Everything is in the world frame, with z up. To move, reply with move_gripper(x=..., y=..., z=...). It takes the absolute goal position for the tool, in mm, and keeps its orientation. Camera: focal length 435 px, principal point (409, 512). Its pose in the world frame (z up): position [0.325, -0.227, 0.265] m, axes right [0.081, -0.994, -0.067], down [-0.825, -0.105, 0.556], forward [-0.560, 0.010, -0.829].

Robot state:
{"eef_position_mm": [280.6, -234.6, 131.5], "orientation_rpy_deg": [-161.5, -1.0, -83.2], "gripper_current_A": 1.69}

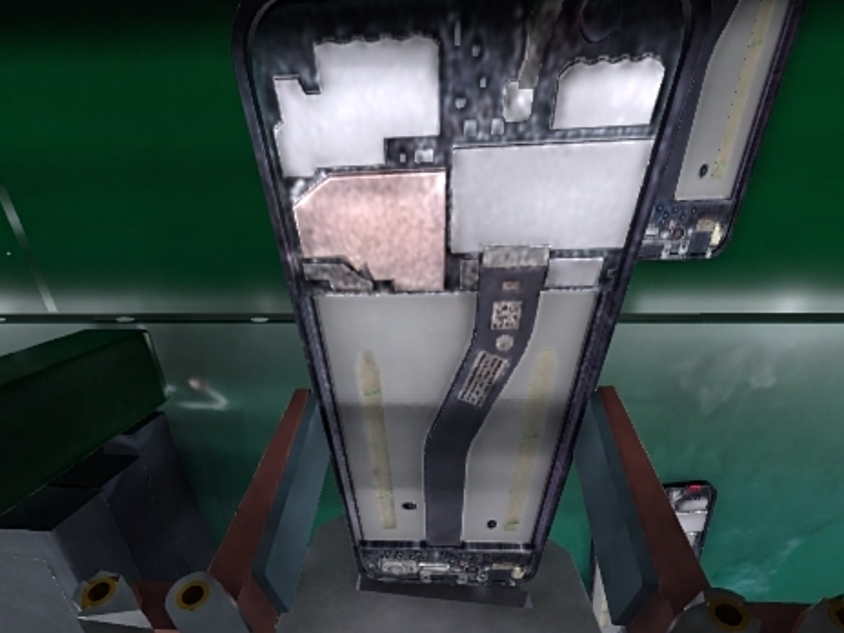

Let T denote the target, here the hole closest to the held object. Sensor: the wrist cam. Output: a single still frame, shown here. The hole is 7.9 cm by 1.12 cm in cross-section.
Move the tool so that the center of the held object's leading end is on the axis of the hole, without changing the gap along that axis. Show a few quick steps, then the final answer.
Now at [280.6, -234.6, 131.5]
Move by [0.0, -0.3, 0.2]
x: 280.6 + 0.0 = 280.6
y: -234.6 - 0.3 = -234.9
z: 131.5 + 0.2 = 131.7
So: move_gripper(x=280.6, y=-234.9, z=131.7)
